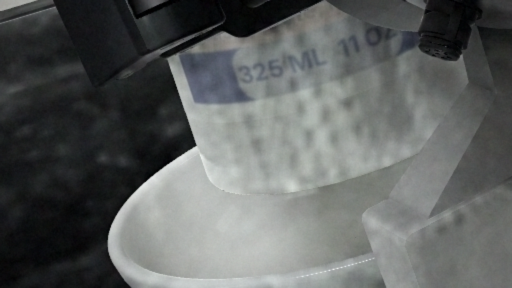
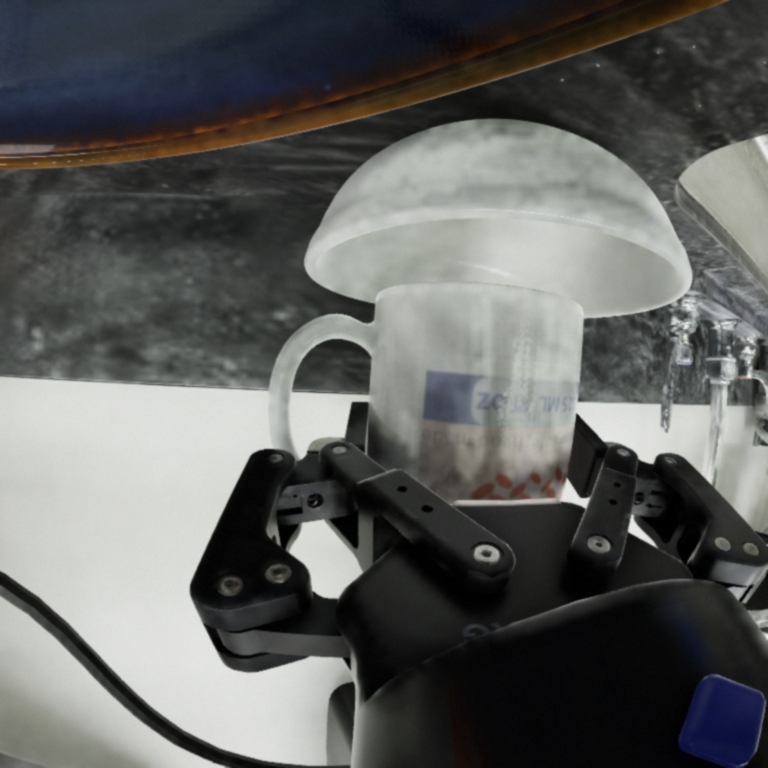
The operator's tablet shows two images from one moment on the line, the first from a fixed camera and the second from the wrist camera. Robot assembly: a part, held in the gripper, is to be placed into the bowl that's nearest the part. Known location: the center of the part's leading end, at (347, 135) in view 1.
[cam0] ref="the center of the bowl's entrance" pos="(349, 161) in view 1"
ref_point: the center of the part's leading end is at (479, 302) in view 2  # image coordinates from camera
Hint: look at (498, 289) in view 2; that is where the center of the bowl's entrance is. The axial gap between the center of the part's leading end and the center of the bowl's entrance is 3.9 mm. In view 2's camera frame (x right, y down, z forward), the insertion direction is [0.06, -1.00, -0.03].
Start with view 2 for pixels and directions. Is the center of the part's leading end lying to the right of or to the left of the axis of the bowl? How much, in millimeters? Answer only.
7.0 mm left

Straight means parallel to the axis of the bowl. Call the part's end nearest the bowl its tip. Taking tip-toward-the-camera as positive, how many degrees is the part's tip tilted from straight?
2.1 degrees

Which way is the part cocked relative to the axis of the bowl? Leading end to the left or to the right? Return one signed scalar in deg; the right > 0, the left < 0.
1.1

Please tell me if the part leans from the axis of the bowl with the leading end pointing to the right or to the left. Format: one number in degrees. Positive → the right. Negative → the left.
1.1

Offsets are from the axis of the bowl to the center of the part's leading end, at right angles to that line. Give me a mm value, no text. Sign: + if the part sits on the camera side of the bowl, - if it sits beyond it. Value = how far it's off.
-7.7

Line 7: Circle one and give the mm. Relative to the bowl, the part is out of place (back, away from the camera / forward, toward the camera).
Back, away from the camera, 7.7 mm
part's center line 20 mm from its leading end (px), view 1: (326, 69)
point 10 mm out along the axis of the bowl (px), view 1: (338, 129)
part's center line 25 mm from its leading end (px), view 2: (475, 365)
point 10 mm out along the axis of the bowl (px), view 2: (497, 315)
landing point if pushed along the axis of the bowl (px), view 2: (480, 292)
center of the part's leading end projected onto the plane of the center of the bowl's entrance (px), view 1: (351, 148)
